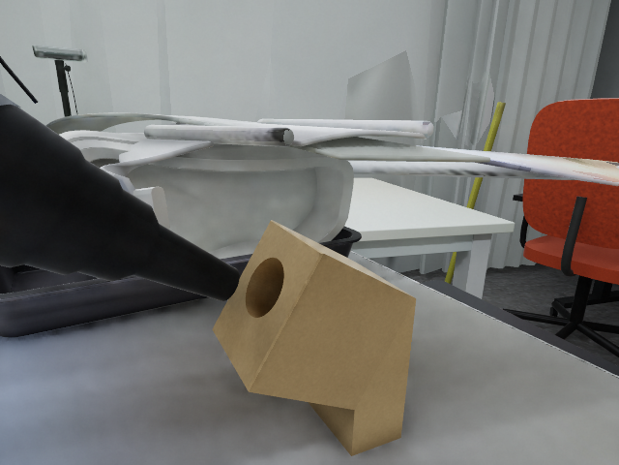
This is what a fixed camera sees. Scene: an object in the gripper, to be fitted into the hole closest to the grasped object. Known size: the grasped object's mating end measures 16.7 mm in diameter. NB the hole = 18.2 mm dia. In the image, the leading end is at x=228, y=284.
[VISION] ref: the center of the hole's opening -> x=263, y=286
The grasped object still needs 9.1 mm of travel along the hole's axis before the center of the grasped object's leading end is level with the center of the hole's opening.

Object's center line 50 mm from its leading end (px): x=36, y=202
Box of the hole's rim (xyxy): [245, 257, 284, 317]
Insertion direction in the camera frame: [0.73, 0.37, 0.58]
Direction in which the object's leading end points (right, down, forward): [0.66, 0.42, 0.62]
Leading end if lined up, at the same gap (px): x=238, y=277
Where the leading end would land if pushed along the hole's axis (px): x=253, y=293
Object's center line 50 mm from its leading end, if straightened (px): x=28, y=214

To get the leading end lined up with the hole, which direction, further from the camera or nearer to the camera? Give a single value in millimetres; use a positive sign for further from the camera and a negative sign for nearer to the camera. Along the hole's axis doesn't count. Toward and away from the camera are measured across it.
-4.1

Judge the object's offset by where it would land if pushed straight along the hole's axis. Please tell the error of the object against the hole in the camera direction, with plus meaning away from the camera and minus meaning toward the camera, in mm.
+4.1 mm

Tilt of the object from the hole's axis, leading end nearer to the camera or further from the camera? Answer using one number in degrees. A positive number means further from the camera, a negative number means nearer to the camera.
4

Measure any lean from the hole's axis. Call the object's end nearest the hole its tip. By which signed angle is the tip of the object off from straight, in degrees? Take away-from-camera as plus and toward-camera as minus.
+4°
